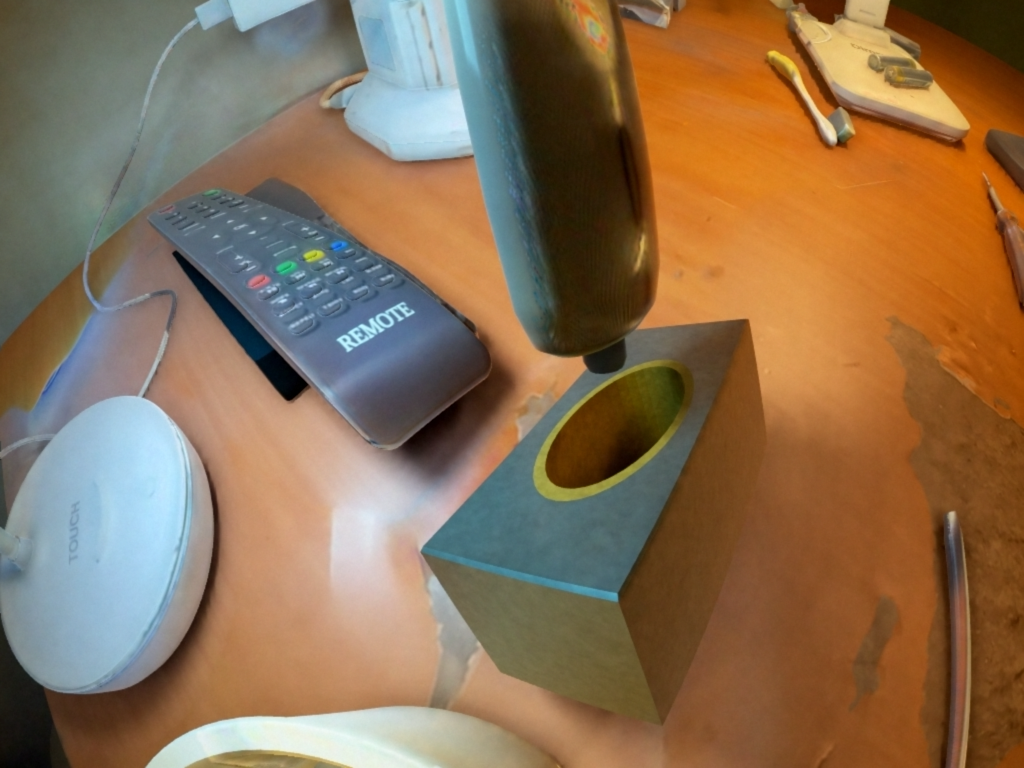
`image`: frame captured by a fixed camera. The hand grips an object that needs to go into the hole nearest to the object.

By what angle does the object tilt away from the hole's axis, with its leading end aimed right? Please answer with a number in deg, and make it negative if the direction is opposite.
-9
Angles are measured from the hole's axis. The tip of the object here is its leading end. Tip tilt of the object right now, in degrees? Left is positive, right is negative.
+9°
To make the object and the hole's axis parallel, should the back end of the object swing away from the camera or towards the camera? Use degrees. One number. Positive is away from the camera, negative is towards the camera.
2
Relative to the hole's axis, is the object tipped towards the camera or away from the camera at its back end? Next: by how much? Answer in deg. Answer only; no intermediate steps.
towards, 2 degrees
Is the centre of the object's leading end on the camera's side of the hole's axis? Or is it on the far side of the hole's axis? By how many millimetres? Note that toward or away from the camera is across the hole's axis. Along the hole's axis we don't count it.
far side, 0.5 mm
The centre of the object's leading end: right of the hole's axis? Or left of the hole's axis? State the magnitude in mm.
right, 0.5 mm
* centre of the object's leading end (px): (605, 365)
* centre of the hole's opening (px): (619, 418)
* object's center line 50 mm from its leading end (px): (551, 59)
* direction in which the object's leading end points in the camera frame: [0.20, 0.88, 0.43]
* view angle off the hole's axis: 61 degrees
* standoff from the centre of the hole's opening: 10.2 mm
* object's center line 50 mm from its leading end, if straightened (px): (502, 74)
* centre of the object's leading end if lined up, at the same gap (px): (603, 367)
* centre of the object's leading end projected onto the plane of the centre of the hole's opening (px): (621, 416)
